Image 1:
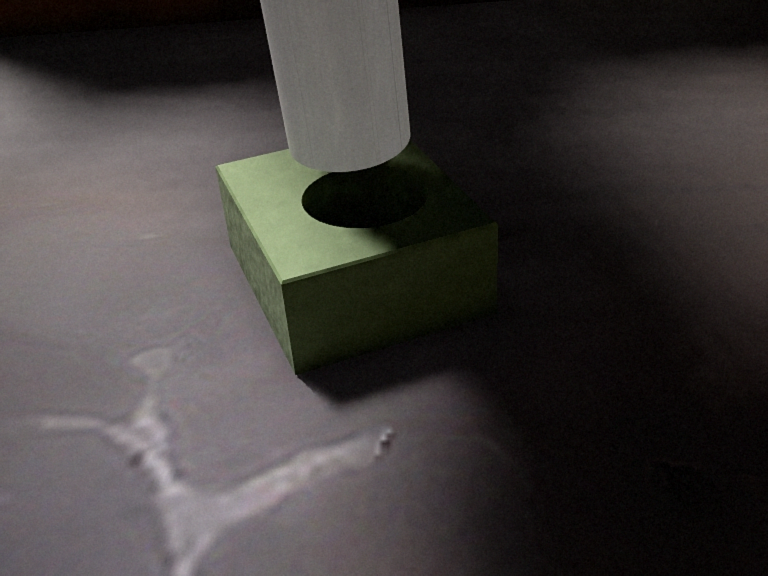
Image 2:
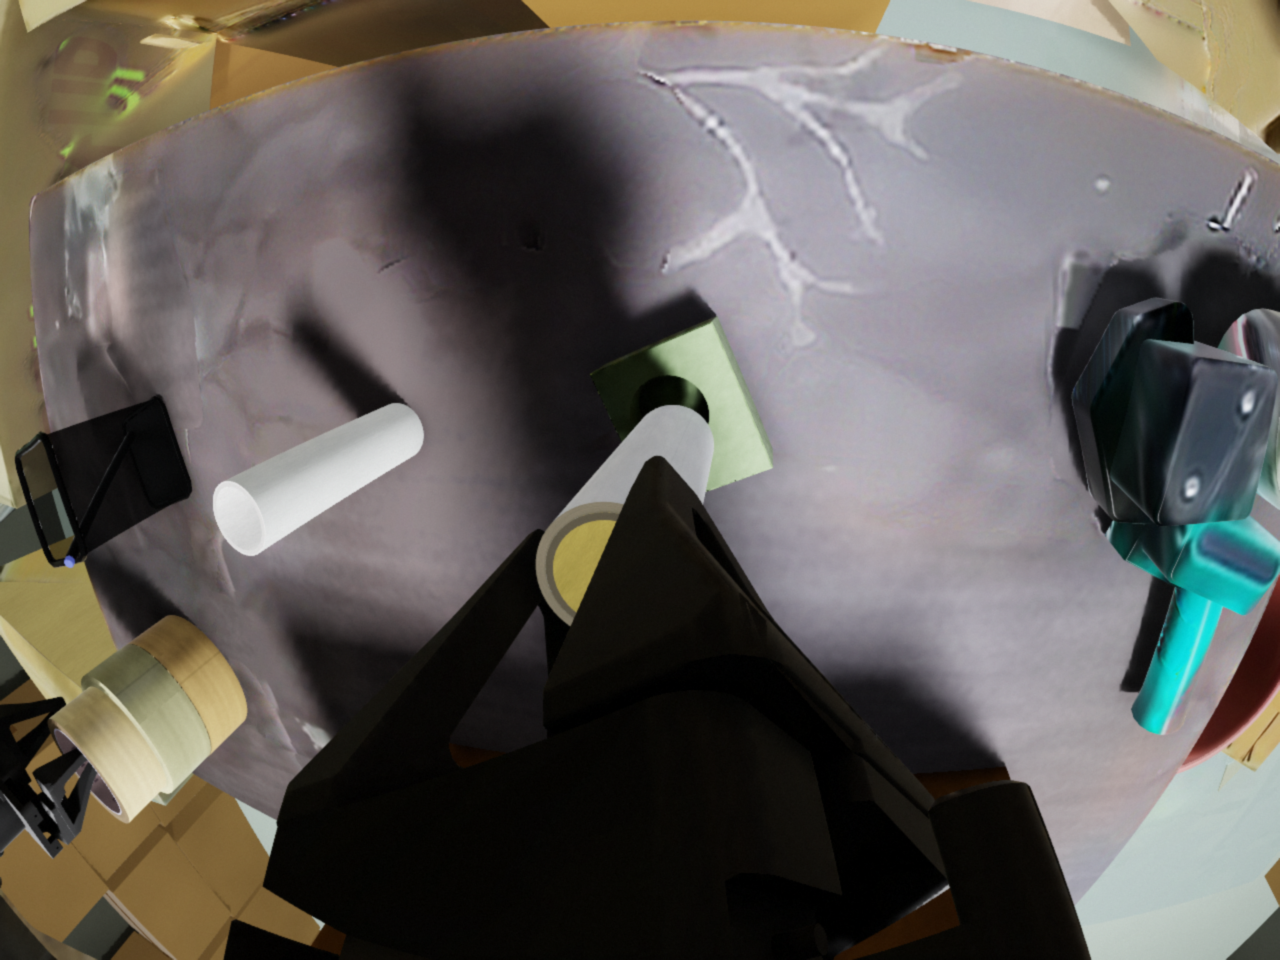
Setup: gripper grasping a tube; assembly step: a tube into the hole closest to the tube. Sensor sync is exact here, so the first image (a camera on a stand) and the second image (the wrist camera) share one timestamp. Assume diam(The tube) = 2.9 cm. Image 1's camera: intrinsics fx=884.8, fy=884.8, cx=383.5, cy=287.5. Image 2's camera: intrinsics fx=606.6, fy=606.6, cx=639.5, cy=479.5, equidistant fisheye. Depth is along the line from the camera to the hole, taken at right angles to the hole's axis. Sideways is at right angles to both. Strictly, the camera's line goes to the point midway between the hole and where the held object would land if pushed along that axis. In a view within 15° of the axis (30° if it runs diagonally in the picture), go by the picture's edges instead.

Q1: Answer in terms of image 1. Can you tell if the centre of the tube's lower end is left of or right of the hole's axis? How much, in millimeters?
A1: 2.5 mm left

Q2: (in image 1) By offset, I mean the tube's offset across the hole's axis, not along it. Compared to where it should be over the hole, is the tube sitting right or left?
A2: left

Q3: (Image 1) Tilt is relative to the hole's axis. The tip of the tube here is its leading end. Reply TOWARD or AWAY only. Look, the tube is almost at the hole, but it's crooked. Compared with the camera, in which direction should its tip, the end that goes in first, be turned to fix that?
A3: TOWARD

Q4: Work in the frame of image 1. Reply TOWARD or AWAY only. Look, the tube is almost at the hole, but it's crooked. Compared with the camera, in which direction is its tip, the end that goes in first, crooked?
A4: AWAY

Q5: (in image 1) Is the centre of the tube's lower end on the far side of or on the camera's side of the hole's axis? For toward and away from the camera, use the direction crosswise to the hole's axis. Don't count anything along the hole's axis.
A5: far side

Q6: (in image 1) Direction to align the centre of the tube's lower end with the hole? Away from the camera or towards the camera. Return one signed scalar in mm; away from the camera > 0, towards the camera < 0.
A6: -8.5

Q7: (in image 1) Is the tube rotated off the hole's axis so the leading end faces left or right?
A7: right

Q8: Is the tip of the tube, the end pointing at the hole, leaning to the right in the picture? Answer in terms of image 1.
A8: Yes
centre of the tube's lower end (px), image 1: [349, 139]
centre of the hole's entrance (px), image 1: [364, 194]
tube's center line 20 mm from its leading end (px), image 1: [338, 60]
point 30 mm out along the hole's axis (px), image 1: [354, 73]
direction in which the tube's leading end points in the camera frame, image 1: [0.10, 0.77, 0.63]
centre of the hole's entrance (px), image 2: [669, 415]
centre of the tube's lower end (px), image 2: [673, 444]
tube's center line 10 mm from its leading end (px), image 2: [670, 451]
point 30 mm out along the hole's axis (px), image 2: [654, 437]
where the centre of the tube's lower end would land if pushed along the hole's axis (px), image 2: [677, 436]
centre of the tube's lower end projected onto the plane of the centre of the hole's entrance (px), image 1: [353, 178]

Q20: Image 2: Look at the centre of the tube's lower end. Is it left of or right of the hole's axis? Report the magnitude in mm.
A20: 6.8 mm right

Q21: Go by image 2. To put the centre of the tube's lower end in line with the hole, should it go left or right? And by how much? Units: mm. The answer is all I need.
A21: 6.8 mm left
